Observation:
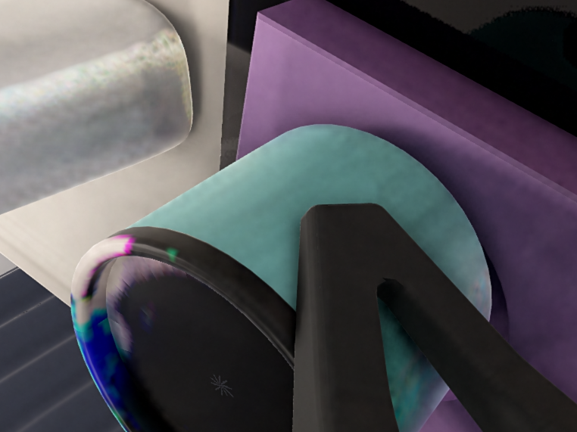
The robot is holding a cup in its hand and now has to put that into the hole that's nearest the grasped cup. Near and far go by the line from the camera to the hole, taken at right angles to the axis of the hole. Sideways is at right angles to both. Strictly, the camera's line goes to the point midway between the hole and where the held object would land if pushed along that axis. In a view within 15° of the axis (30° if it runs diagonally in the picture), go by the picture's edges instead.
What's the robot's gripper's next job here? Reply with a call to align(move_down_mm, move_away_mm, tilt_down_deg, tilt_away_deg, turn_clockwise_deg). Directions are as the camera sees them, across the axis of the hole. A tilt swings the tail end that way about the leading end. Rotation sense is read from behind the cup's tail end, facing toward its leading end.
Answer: align(8.0, 10.0, -1, 1, 0)
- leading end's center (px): [362, 254]
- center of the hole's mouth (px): [379, 287]
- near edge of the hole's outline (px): [460, 217]
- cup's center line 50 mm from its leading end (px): [198, 405]
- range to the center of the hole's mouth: 16.4 cm
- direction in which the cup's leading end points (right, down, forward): [0.52, -0.43, 0.73]
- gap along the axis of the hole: 6 mm
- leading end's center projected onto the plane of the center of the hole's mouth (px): [378, 241]
